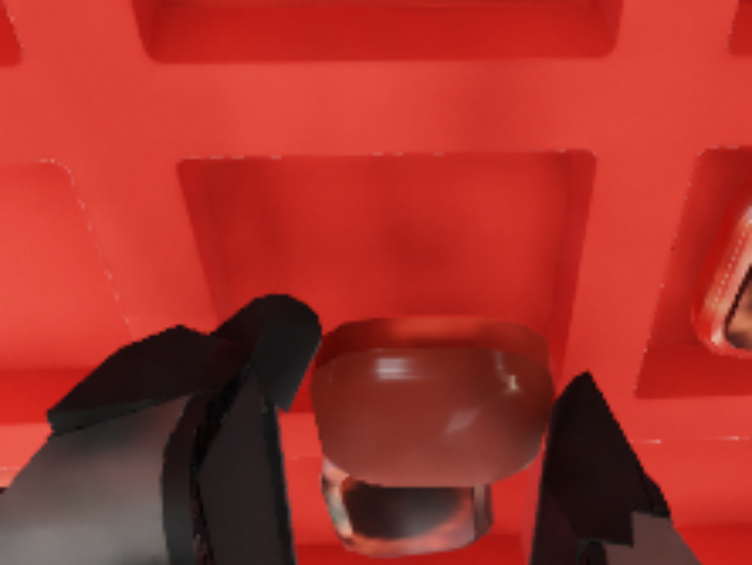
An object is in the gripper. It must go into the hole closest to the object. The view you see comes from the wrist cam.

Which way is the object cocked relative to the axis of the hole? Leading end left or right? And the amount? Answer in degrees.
4.5° right
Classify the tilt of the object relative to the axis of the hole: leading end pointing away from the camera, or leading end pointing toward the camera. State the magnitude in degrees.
8.4° toward
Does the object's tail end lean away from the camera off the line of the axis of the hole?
yes
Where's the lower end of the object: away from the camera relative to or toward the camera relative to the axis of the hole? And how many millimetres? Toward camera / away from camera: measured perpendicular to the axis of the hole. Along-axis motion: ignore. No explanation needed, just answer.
9.1 mm away
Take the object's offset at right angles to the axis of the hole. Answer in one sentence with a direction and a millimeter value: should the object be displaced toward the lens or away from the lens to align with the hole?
It should be displaced 9.1 mm toward the lens.
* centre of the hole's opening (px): (397, 302)
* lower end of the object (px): (431, 380)
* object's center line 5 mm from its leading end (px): (431, 411)
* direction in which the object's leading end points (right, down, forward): [0.00, -0.86, 0.51]
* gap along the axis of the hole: 7.6 mm
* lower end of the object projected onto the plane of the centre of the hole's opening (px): (427, 341)
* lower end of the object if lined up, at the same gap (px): (399, 342)
